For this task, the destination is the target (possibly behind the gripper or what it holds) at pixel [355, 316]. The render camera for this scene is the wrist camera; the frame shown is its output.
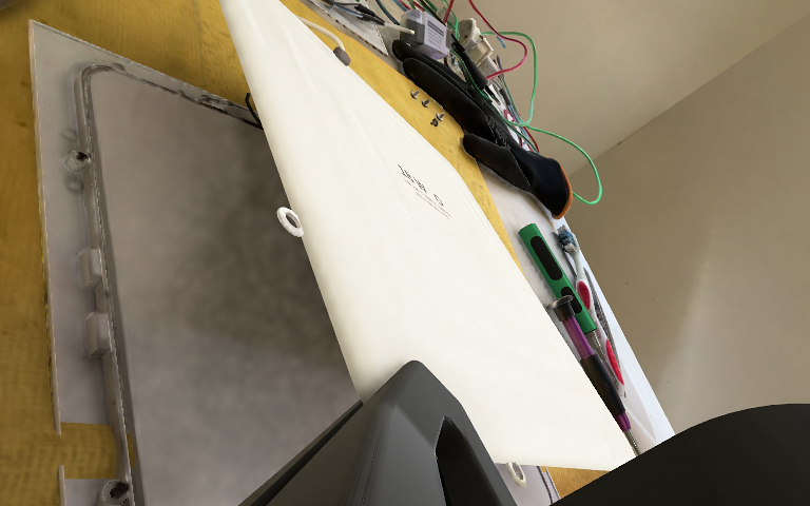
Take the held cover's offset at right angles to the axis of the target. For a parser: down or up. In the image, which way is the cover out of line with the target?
up
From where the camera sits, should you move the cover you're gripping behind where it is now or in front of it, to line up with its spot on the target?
In front
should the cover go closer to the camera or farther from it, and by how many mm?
closer to the camera, 15.2 mm
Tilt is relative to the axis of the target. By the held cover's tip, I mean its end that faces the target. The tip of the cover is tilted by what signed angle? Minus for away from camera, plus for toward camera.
+12.0°
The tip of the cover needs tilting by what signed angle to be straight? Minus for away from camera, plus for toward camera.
-12.0°
